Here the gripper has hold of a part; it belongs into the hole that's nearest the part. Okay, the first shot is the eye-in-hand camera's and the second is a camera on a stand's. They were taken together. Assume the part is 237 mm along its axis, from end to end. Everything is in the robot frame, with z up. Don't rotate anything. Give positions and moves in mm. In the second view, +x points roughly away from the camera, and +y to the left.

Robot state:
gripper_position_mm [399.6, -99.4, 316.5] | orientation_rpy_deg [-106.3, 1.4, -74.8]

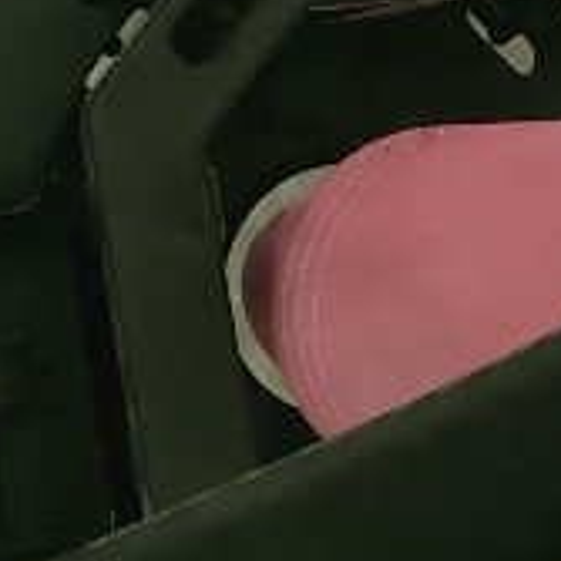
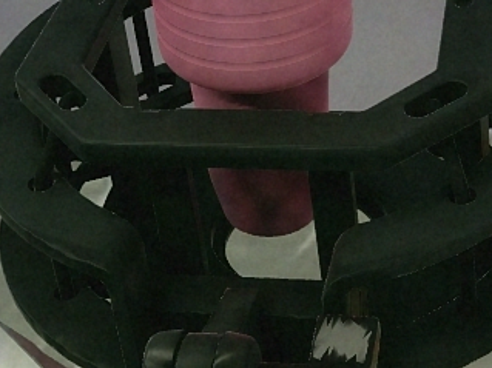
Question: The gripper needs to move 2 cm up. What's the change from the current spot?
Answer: [0.0, 0.0, 20.0]

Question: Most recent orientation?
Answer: [-106.3, 1.4, -74.8]
